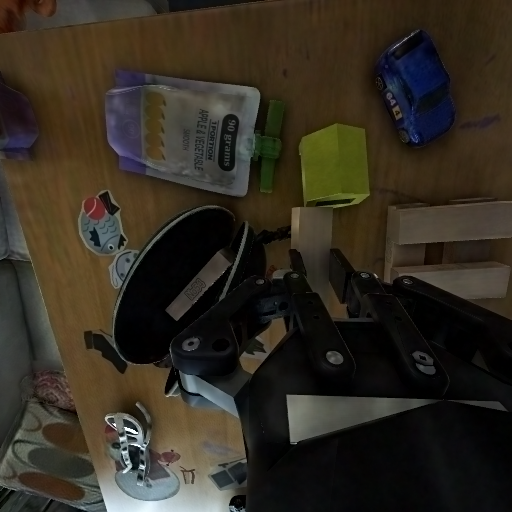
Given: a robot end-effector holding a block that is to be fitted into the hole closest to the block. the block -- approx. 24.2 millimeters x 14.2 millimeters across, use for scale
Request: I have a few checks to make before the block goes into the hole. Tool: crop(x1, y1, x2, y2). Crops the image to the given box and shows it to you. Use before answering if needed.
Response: crop(240, 190, 370, 320)
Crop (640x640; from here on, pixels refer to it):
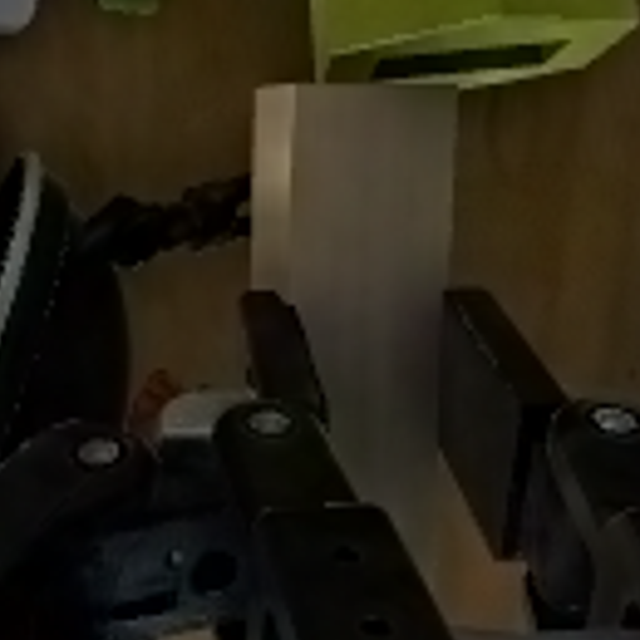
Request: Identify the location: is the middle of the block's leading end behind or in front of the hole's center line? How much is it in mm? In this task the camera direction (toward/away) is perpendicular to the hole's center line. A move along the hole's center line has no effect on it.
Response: Hard to tell from this view: somewhere between 11.0 mm in front and 3.0 mm behind. I'd look again from closer, or from another side.
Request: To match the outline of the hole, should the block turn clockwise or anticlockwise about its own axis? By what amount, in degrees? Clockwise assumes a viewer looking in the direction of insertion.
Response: anticlockwise, 20°
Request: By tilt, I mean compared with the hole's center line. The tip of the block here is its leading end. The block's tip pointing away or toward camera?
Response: toward
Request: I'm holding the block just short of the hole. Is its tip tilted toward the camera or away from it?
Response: Toward the camera.
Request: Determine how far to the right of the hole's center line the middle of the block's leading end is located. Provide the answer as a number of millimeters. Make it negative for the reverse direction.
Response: -15.1
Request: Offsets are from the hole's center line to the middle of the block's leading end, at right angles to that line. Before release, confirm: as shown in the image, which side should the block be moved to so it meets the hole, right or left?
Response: Right
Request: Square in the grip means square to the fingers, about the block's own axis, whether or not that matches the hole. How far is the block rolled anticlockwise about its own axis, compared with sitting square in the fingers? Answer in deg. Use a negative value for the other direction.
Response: -15
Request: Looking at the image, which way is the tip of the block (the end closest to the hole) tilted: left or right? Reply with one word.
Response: right
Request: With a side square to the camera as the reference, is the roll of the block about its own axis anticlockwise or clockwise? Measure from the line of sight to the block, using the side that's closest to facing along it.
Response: clockwise
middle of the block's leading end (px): (353, 85)
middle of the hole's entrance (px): (464, 61)
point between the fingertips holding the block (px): (357, 348)
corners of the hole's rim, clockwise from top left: (380, 58), (571, 39), (542, 65), (367, 81)
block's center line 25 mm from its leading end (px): (347, 263)
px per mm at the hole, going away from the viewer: 1.5
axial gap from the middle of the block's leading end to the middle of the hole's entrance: 2.7 mm
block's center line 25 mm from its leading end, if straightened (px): (366, 263)
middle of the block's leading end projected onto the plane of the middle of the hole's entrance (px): (352, 66)
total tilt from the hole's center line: 11°
